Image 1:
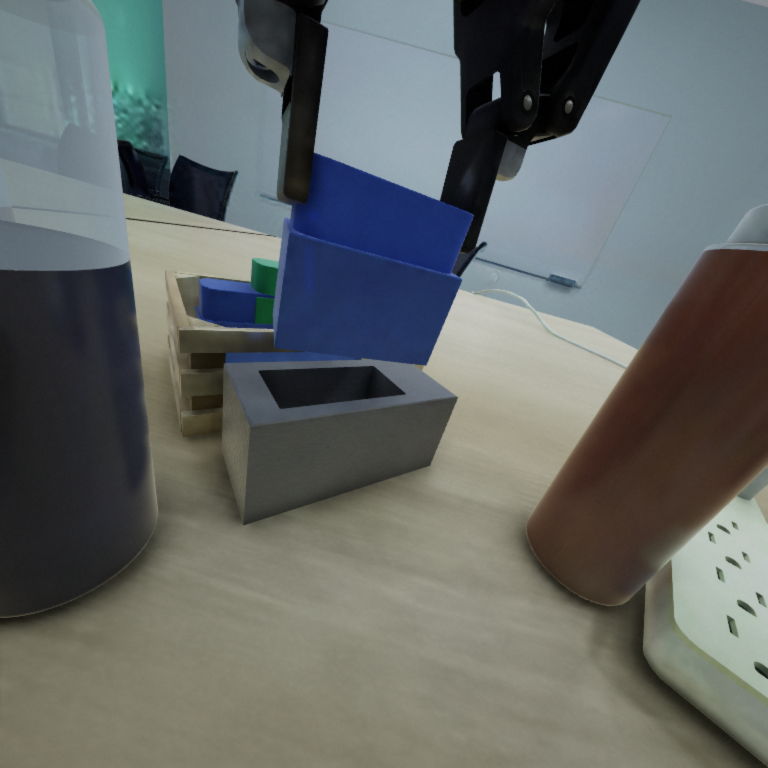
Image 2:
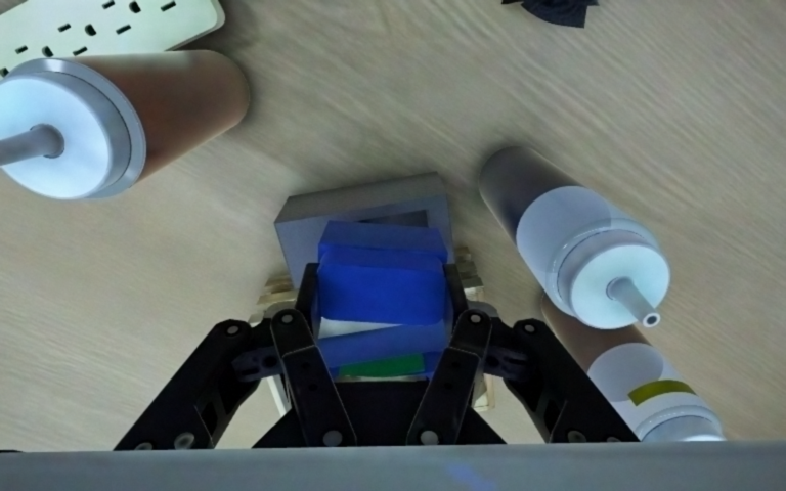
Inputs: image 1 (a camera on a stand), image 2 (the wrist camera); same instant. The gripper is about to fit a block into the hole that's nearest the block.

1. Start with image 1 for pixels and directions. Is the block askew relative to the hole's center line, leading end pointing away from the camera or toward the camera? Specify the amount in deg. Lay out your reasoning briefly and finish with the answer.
If it were straight, the block would be seen about 71° from end-on
It's seen about 67° from end-on
Its back end leans 71 - 67 = 4° toward the camera, so its leading end points away from the camera
Answer: 4 deg away
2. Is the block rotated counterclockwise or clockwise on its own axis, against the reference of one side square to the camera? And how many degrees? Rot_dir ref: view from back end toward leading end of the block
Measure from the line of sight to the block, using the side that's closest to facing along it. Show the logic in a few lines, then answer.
Across its leading end, its midline runs from (273, 329) to (413, 348)
Square to the camera, that would run from (277, 319) to (419, 359)
So it's rolled about 19° counterclockwise
Answer: 19 deg counterclockwise
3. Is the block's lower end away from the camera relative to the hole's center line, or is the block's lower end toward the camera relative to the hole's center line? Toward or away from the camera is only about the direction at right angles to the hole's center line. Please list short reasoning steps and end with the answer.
Image 1: leading end at (350, 340), hole at (336, 383)
Image 2: leading end at (381, 249), hole at (382, 240)
Let g be the gap along the axis, d the offset away from image 1's camera, and s the offset to the right in image 1
s ≈ 2.2 mm
In image 1 it looks 19.3 mm out along the axis: 0.89 g + 0.46 d = 19.3
In image 2 it looks 5.4 mm out along the axis: 0.42 g + 0.84 d - 0.35 s = 5.4
Solving: g = 24.1 mm, d = -4.7 mm
Answer: toward
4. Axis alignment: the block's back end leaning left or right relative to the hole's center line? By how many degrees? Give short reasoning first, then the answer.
Leading end at (350, 340)
50 mm back along its center line: (384, 212)
If it were straight, that would be at (378, 210)
The difference has a component of 6.4 px right
At about 2.86 px/mm, that's 6.4 / 2.86 = 2.2 mm
Its back end leans asin(2.2 / 50) = 3° that way, so its leading end points left
Answer: 3 deg right
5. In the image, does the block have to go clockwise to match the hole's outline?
No.
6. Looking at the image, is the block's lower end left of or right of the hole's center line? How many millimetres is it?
2.2 mm right
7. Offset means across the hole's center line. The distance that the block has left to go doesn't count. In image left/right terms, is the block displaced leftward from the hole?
No
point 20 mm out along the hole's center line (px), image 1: (344, 344)
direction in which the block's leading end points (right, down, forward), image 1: [-0.29, 0.82, 0.49]
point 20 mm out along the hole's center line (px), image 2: (382, 254)
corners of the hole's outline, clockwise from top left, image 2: (326, 226), (428, 208), (435, 254), (338, 270)
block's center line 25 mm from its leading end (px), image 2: (381, 267)
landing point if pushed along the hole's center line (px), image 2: (381, 232)
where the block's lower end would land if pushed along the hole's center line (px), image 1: (340, 388)
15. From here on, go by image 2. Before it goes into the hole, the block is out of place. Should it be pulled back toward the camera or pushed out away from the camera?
Pushed out
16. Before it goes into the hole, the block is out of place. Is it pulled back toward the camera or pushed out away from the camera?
Pulled back
